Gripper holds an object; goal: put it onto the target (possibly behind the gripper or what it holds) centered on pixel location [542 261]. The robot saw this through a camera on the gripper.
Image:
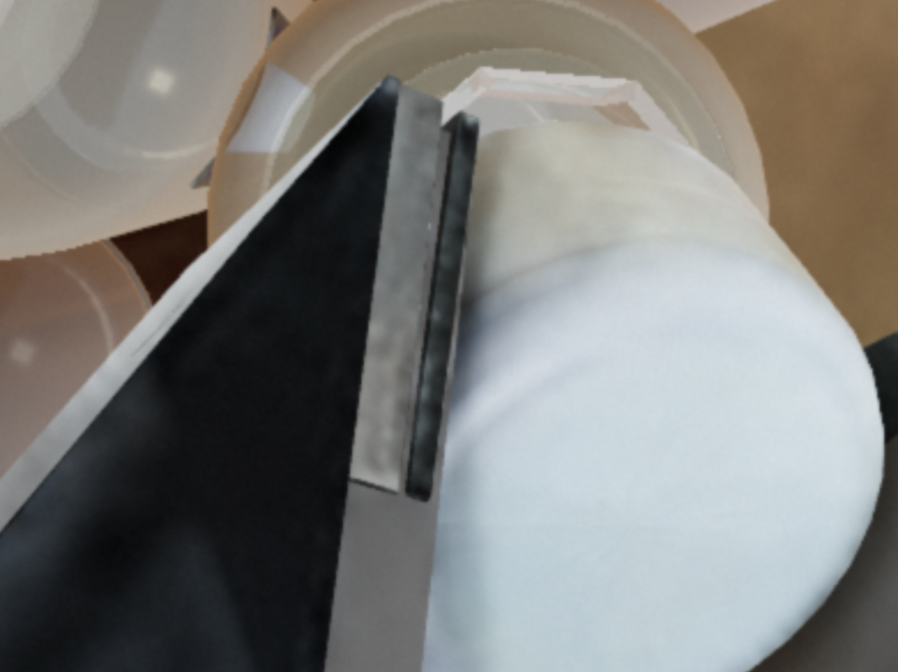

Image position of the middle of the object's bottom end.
(536, 353)

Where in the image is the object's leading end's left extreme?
(275, 386)

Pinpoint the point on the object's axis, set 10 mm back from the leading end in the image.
(584, 442)

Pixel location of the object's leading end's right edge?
(778, 323)

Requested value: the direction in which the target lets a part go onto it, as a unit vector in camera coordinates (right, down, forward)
[-0.06, -0.06, 1.00]

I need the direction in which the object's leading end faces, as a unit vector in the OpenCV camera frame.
[-0.27, -0.47, 0.84]

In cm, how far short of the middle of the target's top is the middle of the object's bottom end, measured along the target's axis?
Hard to tell when looking along the axis: probably 0.4 to 1.8 cm. A side view would help.

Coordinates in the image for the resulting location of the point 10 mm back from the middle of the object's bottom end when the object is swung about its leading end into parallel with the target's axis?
(548, 373)

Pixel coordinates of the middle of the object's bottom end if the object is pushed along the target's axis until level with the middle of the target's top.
(527, 340)

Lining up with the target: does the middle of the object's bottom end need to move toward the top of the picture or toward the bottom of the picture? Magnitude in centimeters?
0.5 cm up

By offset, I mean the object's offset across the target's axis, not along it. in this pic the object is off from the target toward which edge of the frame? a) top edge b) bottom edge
b

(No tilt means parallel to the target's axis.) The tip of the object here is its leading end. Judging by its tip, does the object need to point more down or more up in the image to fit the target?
down

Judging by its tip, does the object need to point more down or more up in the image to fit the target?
down

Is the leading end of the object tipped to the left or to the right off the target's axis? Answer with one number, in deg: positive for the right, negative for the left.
-13

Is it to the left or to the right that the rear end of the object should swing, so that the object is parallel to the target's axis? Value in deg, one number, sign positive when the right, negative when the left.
-13

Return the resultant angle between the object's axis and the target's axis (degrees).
28
